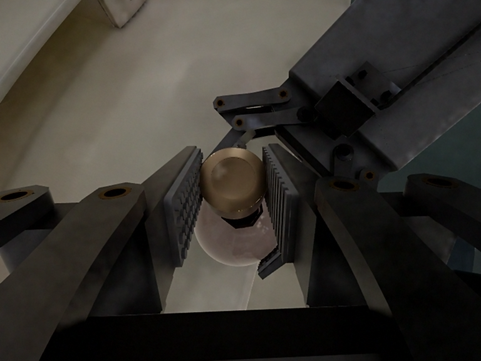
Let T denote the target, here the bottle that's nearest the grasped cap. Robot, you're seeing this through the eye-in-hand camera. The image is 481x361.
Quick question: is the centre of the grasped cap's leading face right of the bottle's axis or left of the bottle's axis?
left
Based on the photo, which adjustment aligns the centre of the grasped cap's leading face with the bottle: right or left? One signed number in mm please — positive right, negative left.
3.5
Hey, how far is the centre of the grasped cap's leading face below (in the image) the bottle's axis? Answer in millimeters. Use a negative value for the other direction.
-6.5
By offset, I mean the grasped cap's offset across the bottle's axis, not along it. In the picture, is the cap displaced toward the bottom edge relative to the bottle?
No
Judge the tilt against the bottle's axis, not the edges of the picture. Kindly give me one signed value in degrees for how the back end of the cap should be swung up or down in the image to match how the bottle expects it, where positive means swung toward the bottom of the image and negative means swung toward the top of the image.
+8°
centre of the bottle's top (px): (241, 206)
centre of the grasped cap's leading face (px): (234, 188)
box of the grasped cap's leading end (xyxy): [203, 161, 264, 219]
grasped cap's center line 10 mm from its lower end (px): (233, 181)
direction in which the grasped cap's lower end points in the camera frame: [0.00, 0.36, 0.93]
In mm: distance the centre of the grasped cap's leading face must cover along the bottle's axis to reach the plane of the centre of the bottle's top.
Hard to tell from nearly end-on: roughly 5 to 18 mm. A look from the side would help.
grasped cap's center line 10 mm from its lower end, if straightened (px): (233, 184)
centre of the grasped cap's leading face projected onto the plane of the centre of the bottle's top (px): (234, 193)
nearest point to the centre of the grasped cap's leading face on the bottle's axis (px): (241, 202)
